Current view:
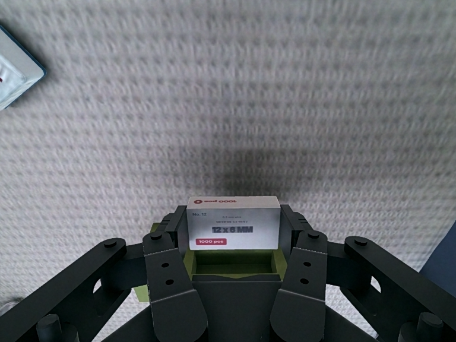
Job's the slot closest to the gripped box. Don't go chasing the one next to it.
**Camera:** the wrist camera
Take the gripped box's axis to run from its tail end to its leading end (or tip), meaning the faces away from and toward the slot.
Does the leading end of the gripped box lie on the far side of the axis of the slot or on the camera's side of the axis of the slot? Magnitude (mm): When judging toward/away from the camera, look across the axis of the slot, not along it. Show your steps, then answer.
Leading end at x=233, y=242, slot at x=233, y=261
Gap along the axis ≈ 27.3 mm
Pushed straight in, it lands at x=233, y=267
Its miss has a component of 6.4 px towards the camera
Scale that way ≈ 1.2 px/mm
Offset = 6.4 / 1.2 = 5.3 mm
So: Camera's side, 5.3 mm
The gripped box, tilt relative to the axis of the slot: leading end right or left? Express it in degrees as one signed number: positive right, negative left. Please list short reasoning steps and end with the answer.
Leading end at x=233, y=242
20 mm back along its center line: x=233, y=215
If it were straight, that would be at x=233, y=220
The difference has a component of 0.2 px right
At about 1.62 px/mm, that's 0.2 / 1.62 = 0.1 mm
Its tail end leans asin(0.1 / 20) = 0° that way
So: 0
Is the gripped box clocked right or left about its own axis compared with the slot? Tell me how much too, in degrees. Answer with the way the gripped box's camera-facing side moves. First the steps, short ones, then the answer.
Across its leading end, its midline runs from x=191, y=242 to x=275, y=241
Matched to the slot, that would run from x=191, y=242 to x=275, y=241
So it's rolled about 0°
So: 0°
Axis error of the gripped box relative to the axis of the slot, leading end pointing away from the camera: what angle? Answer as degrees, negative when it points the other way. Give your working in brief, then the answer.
If it were straight, the gripped box would be seen about 40° from end-on
It's seen about 52° from end-on
Its tail end leans 52 - 40 = 12° away from the camera, so its leading end points towards the camera
So: -12
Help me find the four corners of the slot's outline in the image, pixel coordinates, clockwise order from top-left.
x=194, y=250, x=272, y=249, x=277, y=273, x=191, y=274
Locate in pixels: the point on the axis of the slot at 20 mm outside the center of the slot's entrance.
x=233, y=243
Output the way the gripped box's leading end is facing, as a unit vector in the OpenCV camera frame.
[0.01, 0.93, 0.37]
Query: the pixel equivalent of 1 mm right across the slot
1.4
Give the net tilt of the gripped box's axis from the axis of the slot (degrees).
12°
